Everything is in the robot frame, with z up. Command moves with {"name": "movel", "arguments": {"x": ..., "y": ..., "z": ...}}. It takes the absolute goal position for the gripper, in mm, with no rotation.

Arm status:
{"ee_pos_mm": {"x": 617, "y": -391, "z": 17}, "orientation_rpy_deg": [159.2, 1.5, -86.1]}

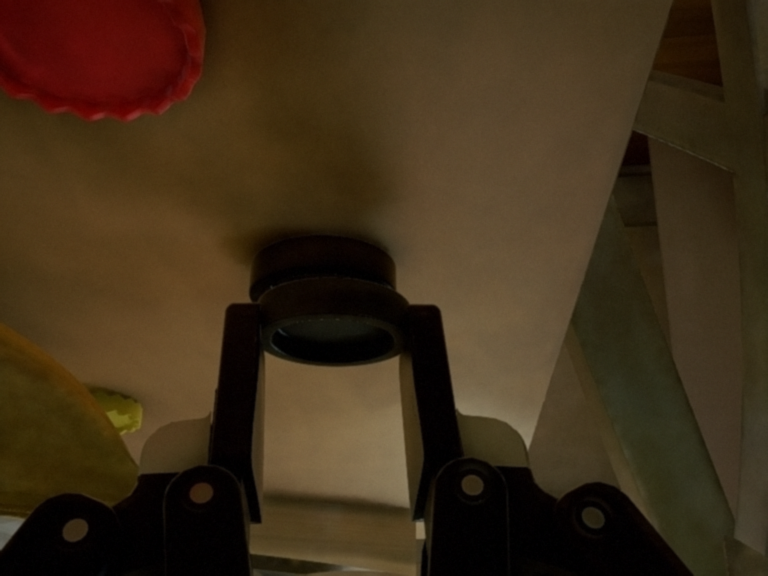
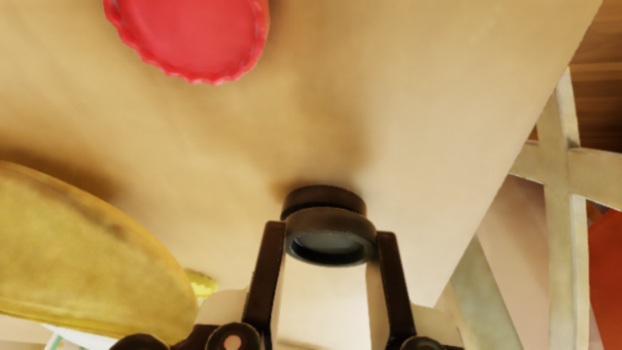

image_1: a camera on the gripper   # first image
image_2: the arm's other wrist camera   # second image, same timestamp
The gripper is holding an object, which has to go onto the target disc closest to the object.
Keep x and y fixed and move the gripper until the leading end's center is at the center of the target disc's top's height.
{"name": "movel", "arguments": {"x": 617, "y": -391, "z": 12}}
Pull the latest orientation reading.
[159.2, 1.5, -86.1]
